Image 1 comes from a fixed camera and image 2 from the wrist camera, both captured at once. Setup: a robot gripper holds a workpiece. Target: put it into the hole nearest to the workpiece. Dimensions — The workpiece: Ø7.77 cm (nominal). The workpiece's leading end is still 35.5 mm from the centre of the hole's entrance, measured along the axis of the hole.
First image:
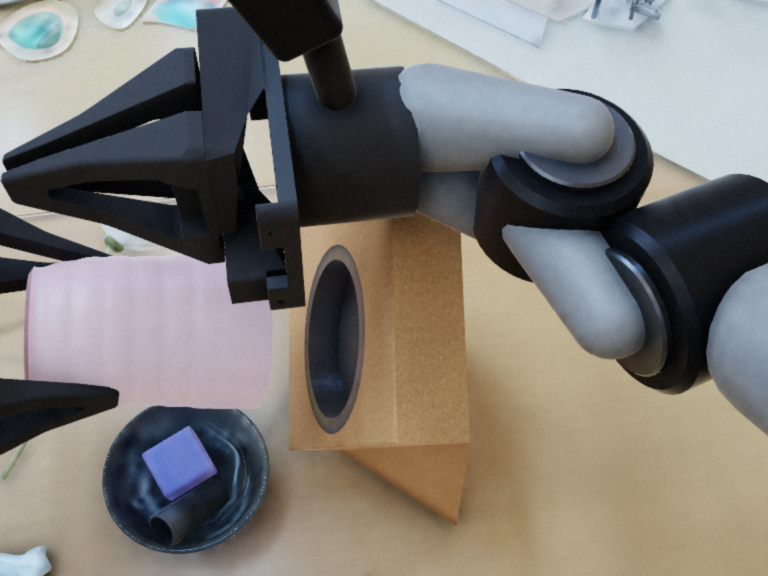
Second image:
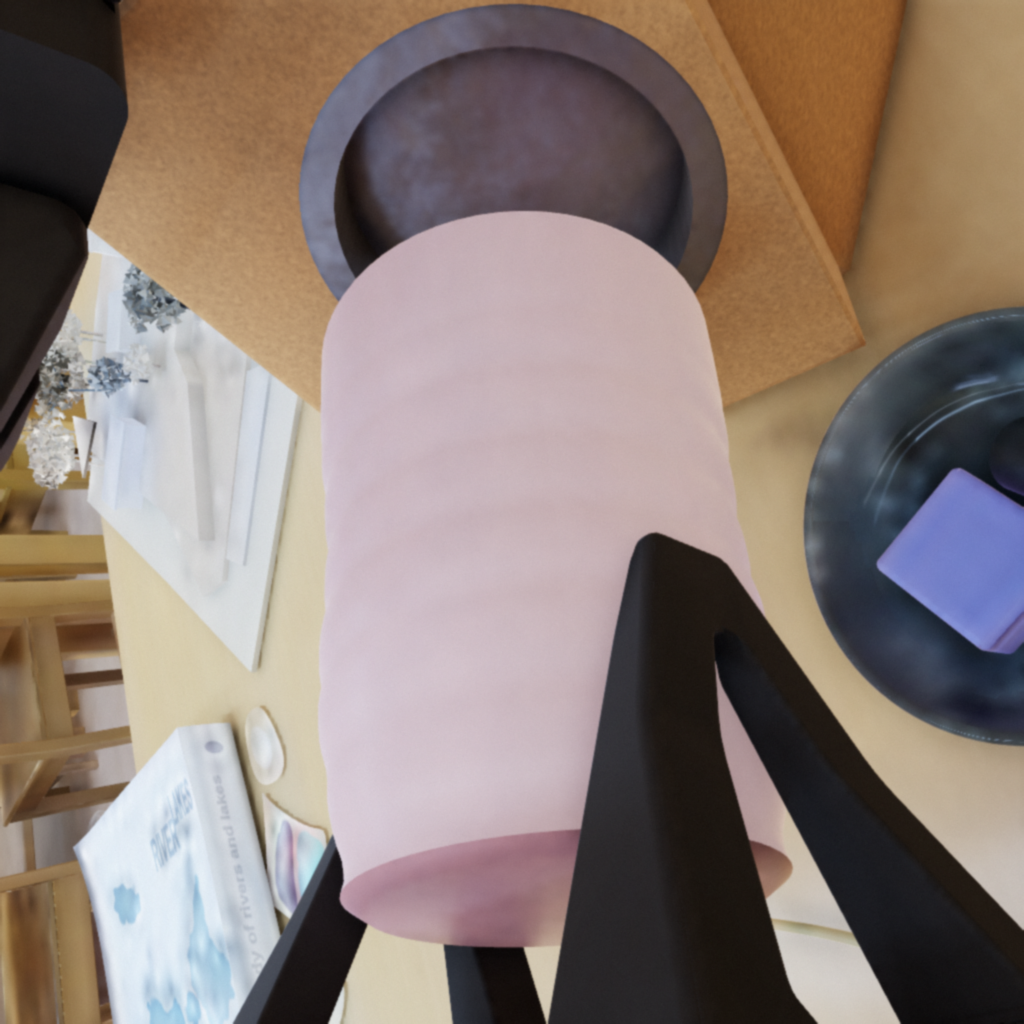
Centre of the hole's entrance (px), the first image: (331,338)
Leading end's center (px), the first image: (257,328)
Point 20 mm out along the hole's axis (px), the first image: (292,337)
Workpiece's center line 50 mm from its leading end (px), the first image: (151,328)
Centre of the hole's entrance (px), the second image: (513,228)
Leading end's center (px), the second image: (515,372)
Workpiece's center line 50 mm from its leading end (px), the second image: (531,580)
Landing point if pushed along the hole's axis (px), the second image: (516,264)
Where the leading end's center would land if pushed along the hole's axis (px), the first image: (326,331)
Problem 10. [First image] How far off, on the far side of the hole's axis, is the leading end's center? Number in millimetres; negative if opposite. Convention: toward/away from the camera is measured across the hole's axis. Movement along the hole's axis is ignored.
8.8
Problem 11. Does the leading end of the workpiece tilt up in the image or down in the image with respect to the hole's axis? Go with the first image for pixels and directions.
Up
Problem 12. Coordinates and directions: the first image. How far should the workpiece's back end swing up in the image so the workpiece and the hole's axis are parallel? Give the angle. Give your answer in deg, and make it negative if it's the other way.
2
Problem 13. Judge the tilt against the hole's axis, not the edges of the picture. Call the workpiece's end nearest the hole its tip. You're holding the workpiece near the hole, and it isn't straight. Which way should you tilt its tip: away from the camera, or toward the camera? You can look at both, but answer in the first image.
away
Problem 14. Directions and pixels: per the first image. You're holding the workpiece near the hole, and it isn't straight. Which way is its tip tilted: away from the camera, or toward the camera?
toward
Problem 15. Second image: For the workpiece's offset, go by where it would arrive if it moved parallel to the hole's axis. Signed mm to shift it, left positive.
0.6 mm
